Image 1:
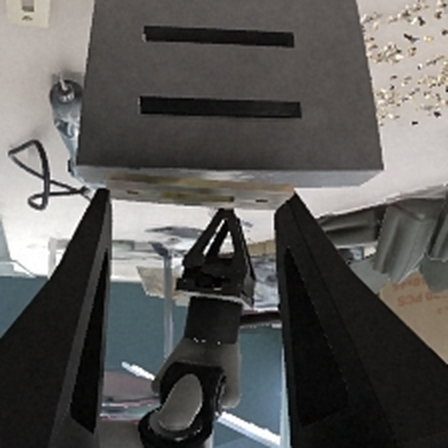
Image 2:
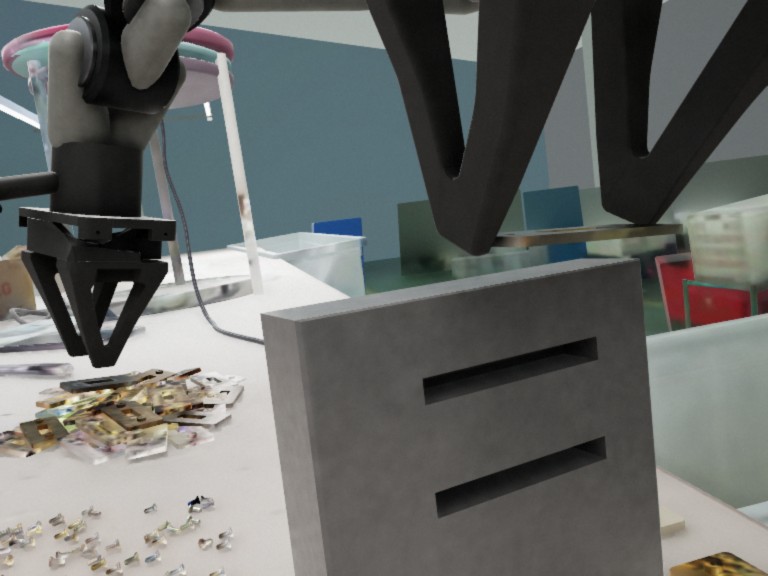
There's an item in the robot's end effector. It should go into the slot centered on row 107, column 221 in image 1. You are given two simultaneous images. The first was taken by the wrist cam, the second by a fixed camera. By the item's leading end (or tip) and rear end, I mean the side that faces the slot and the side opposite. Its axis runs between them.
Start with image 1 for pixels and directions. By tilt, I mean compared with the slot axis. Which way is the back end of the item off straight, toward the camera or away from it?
Away from the camera, by 2°.

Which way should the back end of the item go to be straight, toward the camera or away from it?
Toward the camera, by 2°.

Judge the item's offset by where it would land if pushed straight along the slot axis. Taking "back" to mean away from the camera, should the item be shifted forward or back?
back

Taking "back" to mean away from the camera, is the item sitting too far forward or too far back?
too far forward

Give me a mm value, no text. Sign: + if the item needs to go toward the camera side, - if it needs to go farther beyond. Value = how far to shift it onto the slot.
-31

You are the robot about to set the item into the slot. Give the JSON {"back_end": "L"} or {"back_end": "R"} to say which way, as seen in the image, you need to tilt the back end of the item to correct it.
{"back_end": "R"}

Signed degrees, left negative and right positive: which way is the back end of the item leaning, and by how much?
-2°

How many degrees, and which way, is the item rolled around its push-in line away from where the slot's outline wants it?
3° clockwise.

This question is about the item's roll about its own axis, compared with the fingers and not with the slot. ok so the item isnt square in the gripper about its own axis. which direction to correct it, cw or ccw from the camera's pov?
ccw

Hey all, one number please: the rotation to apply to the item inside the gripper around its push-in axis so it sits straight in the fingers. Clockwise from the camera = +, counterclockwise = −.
-4°

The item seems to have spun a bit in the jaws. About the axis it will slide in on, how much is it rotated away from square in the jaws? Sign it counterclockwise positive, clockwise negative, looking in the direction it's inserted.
-4°
